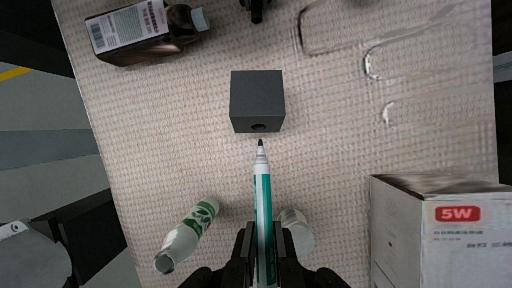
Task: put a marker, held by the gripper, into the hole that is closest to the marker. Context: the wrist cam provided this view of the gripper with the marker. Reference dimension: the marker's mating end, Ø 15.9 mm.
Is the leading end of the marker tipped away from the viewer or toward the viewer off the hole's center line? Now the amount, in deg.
Toward, 2 degrees
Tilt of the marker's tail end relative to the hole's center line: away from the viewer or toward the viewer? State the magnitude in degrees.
Away, 2 degrees
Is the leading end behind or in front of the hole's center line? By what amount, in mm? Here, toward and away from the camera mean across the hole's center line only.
Unclear from this view: probably between 9 mm in front and 3 mm behind. A closer look or another angle would help.
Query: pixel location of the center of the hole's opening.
[258, 127]
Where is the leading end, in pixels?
[260, 138]
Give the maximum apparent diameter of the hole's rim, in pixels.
15 px
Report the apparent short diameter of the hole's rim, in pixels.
6 px
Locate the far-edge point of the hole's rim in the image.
[258, 130]
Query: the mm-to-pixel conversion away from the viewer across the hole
0.4
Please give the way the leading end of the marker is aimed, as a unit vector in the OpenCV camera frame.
[-0.04, -0.96, 0.29]
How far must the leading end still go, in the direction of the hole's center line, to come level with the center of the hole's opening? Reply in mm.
16 mm
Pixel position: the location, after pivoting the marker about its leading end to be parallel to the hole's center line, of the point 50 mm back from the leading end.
[261, 190]
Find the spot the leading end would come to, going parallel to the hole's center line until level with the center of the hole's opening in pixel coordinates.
[259, 124]
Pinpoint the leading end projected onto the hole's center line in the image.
[259, 141]
